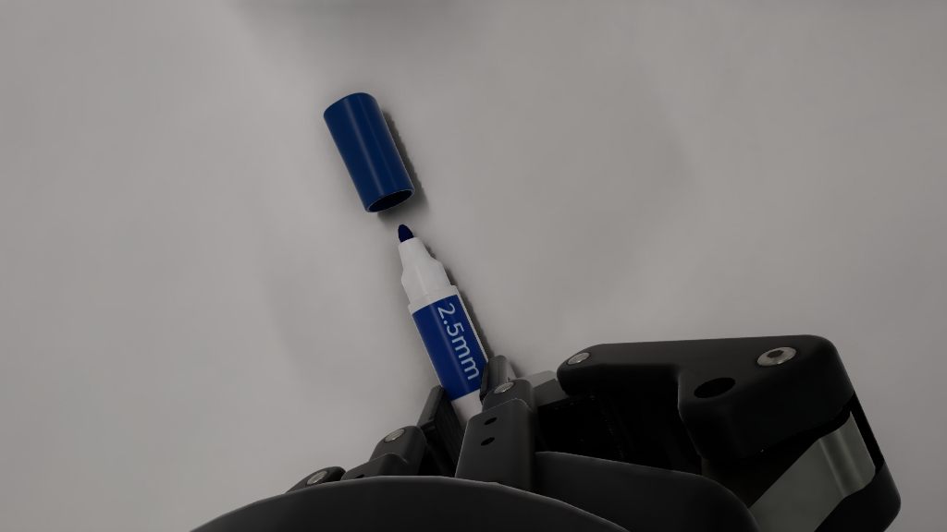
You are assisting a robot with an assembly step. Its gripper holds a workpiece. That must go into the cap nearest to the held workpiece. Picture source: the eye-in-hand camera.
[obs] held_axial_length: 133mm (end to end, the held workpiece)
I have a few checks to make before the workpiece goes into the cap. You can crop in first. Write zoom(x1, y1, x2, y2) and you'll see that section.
zoom(300, 140, 460, 300)
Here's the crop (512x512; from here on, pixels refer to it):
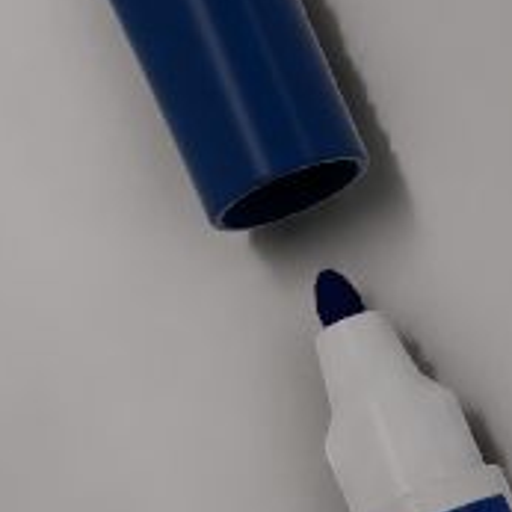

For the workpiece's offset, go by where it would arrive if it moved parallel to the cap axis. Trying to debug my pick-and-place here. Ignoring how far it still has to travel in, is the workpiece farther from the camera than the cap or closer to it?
Farther

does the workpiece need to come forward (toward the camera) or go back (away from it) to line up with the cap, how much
forward, 2.8 mm

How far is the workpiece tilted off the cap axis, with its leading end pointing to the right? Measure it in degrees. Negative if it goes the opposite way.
0

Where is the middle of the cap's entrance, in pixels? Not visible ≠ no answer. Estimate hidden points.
x=290, y=194

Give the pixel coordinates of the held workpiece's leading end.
x=323, y=270

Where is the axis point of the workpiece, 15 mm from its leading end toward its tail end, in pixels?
x=385, y=412

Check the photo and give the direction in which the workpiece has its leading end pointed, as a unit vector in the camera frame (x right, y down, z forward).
[-0.40, -0.90, 0.15]

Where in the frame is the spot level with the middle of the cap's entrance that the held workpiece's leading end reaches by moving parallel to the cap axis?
x=294, y=201

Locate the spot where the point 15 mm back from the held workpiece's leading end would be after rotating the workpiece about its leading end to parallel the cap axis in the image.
x=386, y=412
